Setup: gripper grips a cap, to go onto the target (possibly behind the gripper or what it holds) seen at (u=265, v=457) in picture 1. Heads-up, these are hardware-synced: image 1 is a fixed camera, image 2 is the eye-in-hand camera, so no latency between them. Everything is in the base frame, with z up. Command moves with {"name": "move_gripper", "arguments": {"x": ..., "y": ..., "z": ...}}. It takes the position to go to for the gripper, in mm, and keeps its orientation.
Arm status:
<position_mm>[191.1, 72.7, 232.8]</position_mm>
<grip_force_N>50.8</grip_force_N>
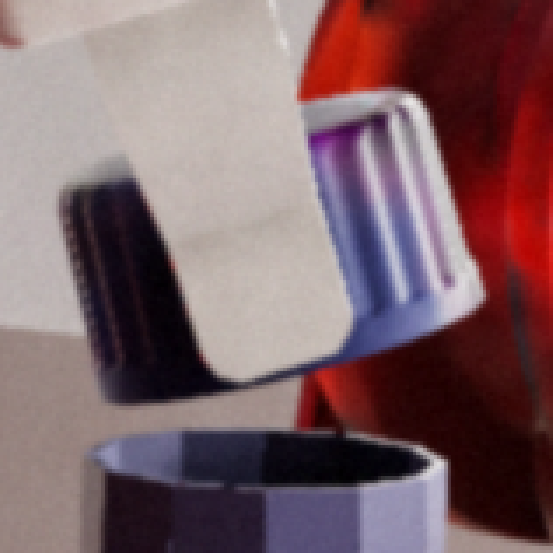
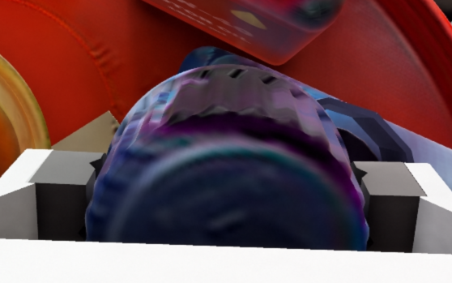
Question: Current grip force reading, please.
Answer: 50.8 N
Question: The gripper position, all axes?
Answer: [191.1, 72.7, 232.8]
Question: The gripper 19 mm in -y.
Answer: {"name": "move_gripper", "arguments": {"x": 191.1, "y": 53.7, "z": 232.8}}
